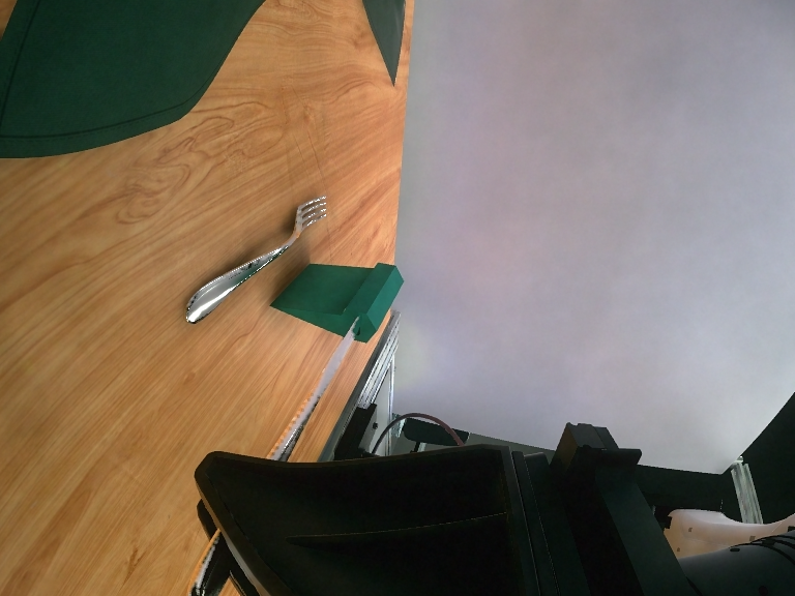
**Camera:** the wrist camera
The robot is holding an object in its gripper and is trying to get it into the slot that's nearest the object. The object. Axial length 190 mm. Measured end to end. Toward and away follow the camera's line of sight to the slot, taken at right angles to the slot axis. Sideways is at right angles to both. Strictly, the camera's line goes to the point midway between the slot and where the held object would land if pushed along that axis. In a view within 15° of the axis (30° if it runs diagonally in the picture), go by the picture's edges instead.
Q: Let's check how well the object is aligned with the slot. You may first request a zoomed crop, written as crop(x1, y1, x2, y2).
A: crop(310, 260, 420, 370)
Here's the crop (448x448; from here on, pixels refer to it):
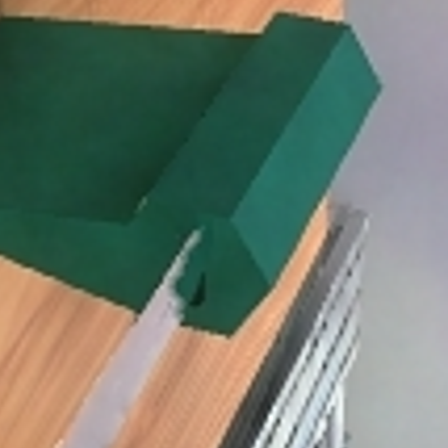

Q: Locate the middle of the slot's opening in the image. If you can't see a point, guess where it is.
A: x=189, y=270

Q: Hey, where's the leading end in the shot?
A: x=210, y=236

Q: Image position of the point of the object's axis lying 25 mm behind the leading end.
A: x=173, y=297

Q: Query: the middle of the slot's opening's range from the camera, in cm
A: 24.9 cm

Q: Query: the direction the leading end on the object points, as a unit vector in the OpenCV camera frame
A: [0.12, -0.29, 0.95]

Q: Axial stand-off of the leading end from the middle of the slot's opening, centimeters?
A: 0.18 cm

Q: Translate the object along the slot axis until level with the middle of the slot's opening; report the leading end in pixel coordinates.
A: x=214, y=229

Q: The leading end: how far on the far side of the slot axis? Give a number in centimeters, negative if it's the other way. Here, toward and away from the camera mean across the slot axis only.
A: -1.01

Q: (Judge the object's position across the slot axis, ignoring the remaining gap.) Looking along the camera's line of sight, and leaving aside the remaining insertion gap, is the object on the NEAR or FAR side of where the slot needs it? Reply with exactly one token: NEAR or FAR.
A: NEAR

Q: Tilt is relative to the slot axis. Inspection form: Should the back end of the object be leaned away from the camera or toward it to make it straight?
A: The back end should be leaned 19° away from the camera.

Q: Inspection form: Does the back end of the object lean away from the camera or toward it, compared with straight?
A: The back end leans 19° toward the camera.
